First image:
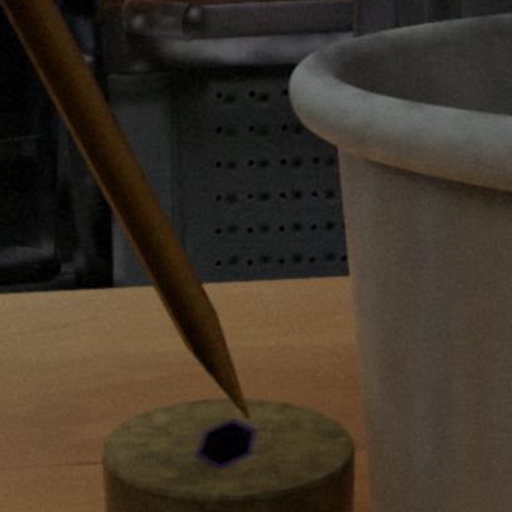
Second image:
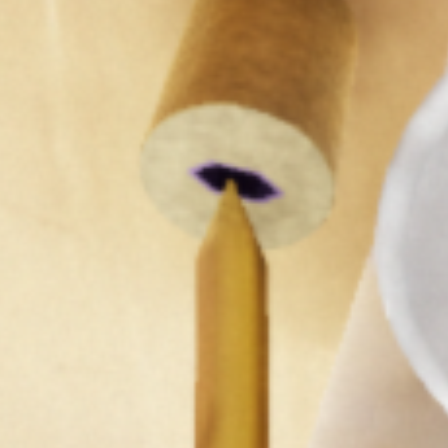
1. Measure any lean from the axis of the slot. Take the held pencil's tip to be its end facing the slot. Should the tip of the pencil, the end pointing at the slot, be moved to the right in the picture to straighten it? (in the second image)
Yes

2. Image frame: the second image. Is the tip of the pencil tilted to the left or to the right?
The tip is tilted to the left.

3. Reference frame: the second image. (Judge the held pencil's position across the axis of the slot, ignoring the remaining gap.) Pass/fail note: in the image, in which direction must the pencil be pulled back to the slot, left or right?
Right

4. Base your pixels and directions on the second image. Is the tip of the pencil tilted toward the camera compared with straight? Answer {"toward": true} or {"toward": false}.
{"toward": true}

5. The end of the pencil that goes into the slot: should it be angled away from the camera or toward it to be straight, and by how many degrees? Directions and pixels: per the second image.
Away from the camera, 22°

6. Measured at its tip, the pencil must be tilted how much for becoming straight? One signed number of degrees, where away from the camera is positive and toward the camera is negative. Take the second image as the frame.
+22°

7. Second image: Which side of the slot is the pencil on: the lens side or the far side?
the lens side

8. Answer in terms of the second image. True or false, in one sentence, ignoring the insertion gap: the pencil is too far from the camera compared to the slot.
False, it is not too far from the camera.

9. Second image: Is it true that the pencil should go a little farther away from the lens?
Yes
